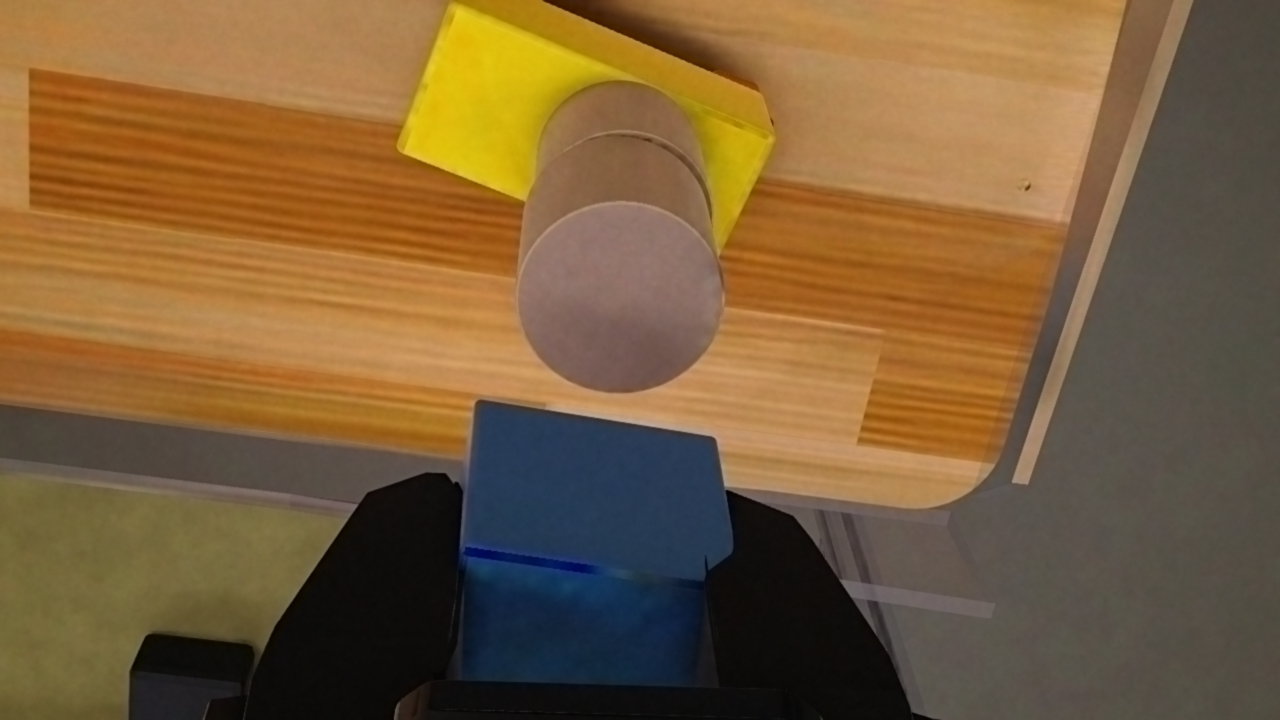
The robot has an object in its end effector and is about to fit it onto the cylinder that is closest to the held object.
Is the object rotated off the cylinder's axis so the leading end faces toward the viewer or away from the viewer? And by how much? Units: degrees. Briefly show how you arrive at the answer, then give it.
Leading end at [572, 517]
20 mm back along its center line: [573, 625]
If it were straight, that would be at [571, 612]
The difference has a component of 12.7 px away from the viewer
At about 7.51 px/mm, that's 12.7 / 7.51 = 1.7 mm
Its back end leans asin(1.7 / 20) = 5° that way, so its leading end points toward the viewer
Answer: 5 degrees toward

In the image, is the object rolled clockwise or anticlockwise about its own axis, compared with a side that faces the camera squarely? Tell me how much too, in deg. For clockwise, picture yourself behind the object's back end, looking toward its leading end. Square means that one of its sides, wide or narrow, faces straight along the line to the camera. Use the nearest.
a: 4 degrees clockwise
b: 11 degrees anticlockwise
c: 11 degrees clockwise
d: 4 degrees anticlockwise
c

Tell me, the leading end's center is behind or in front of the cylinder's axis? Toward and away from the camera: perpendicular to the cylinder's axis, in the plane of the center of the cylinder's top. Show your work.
Leading end at [572, 517], cylinder at [620, 301]
Gap along the axis ≈ 33.2 mm
Pushed straight on, it lands at [574, 394]
Its miss has a component of 91.6 px away from the viewer
Scale that way ≈ 6.46 px/mm
Offset = 91.6 / 6.46 = 14.2 mm
Answer: behind

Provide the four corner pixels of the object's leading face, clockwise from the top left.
[475, 394], [717, 434], [660, 627], [435, 595]

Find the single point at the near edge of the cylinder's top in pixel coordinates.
[619, 200]

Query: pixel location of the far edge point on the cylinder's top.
[621, 396]

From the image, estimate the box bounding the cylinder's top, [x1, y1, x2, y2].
[514, 200, 726, 396]

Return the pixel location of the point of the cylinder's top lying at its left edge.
[513, 303]

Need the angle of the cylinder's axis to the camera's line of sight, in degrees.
23

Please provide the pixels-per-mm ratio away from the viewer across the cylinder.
6.7

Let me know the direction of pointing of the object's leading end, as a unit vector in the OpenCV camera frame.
[-0.04, -0.51, 0.86]
